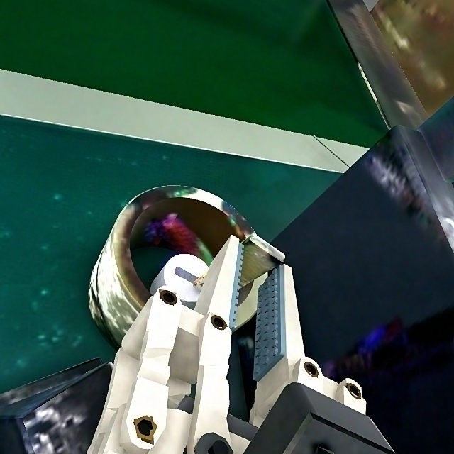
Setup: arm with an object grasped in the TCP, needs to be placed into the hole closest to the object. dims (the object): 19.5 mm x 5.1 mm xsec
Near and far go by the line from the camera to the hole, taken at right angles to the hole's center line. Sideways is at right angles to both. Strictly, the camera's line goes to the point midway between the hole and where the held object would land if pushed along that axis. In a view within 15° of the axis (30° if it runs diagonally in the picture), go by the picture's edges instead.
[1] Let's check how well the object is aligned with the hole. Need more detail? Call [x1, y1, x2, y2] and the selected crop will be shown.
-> [160, 230, 290, 360]
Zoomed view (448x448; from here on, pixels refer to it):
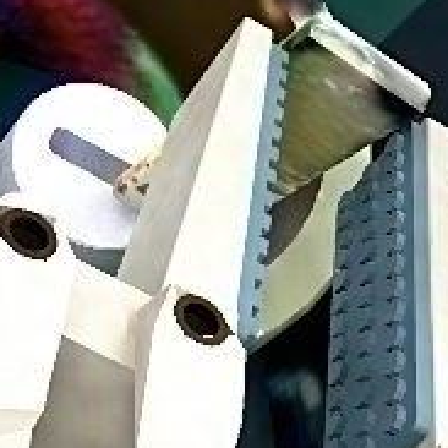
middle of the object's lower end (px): (158, 214)
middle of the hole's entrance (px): (99, 163)
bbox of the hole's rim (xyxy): [48, 127, 150, 198]
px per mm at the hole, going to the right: 5.6
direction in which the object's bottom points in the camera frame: [-0.39, 0.38, 0.84]
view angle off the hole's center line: 34°
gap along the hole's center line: 2.9 mm
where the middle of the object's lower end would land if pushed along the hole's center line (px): (151, 220)
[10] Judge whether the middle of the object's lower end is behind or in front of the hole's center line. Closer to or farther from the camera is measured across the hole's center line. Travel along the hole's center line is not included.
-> in front
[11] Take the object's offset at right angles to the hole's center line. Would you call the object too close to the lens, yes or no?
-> Yes
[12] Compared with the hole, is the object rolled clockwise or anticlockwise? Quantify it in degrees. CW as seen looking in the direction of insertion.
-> clockwise, 5°
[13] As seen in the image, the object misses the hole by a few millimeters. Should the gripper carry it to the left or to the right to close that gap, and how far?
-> To the left, 13.8 mm
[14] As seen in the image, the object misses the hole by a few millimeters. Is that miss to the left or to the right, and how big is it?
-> To the right, 13.8 mm
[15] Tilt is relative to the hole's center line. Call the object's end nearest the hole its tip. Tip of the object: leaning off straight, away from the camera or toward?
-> Away
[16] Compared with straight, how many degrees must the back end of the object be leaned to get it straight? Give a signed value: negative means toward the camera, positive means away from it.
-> +9°
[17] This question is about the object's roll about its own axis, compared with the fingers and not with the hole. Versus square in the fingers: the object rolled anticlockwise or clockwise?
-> clockwise
